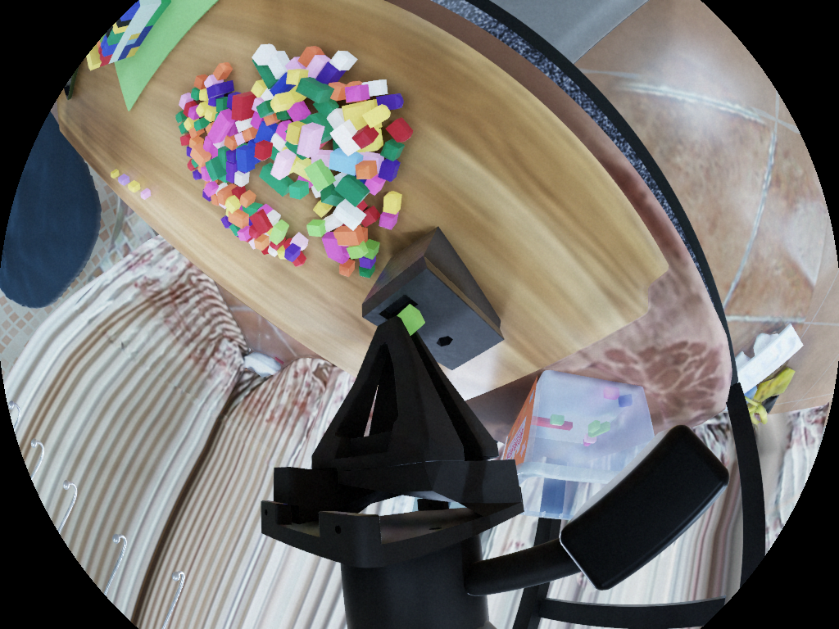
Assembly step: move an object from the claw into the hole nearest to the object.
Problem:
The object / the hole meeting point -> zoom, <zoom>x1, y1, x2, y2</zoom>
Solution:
<zoom>350, 270, 450, 370</zoom>
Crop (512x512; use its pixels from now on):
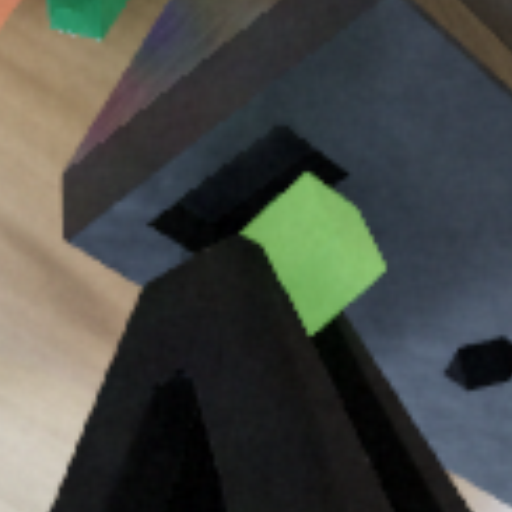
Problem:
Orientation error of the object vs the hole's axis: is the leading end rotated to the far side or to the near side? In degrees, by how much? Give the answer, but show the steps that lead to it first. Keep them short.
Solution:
Leading end at (275, 241)
10 mm back along its center line: (303, 307)
If it were straight, that would be at (288, 316)
The difference has a component of 4.8 px to the near side
At about 6.67 px/mm, that's 4.8 / 6.67 = 0.7 mm
Its rear end leans asin(0.7 / 10) = 4° that way, so its leading end points to the far side
Answer: 4 deg to the far side
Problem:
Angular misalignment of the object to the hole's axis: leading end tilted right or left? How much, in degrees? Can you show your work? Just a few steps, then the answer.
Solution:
Leading end at (275, 241)
10 mm back along its center line: (303, 307)
If it were straight, that would be at (288, 316)
The difference has a component of 15.9 px right
At about 10.35 px/mm, that's 15.9 / 10.35 = 1.5 mm
Its rear end leans asin(1.5 / 10) = 9° that way, so its leading end points left
Answer: 9 deg left
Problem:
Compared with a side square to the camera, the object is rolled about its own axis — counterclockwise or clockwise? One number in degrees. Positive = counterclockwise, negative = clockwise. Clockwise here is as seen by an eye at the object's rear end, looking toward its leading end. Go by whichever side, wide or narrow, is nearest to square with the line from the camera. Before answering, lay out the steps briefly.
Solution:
Across its leading end, its midline runs from (219, 291) to (332, 189)
Square to the camera, that would run from (201, 272) to (348, 210)
So it's rolled about 26° counterclockwise
Answer: 26
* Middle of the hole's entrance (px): (248, 199)
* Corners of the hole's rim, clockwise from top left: (147, 224), (281, 122), (350, 174), (217, 269)
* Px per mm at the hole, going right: 9.6
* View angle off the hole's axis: 45 deg
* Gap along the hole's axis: 6.8 mm
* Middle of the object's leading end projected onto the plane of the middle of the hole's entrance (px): (266, 195)
